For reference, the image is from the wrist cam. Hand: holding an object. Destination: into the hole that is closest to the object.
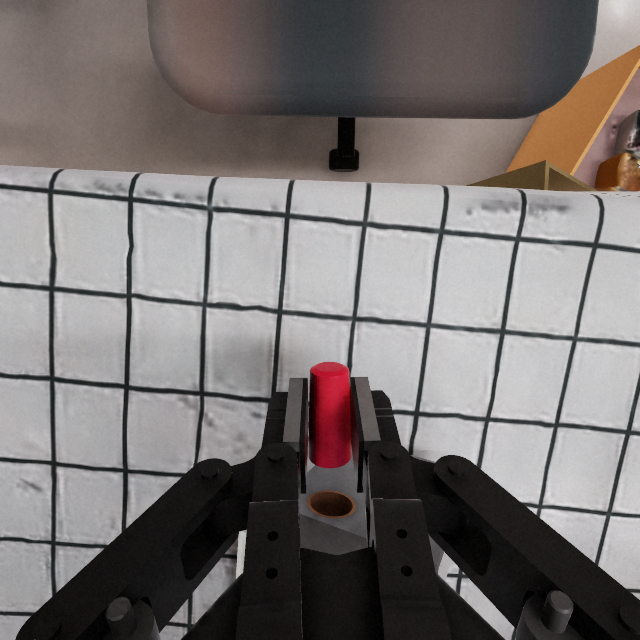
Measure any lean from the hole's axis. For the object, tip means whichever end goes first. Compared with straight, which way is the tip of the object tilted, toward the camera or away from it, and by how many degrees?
Away from the camera, 7°

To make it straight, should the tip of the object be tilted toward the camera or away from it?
The tip should be tilted 7° toward the camera.

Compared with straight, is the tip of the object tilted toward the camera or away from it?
The tip is tilted 7° away from the camera.

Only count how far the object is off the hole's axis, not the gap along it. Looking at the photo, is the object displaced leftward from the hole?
Yes

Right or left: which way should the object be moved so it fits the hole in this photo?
right

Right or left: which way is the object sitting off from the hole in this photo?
left

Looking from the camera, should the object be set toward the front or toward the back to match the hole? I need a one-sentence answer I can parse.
It should be set toward the back.

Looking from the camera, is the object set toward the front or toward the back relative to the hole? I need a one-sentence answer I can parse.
It is set toward the front.

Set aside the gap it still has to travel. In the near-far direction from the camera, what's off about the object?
It's too near the camera.

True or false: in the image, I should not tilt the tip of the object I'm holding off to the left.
False
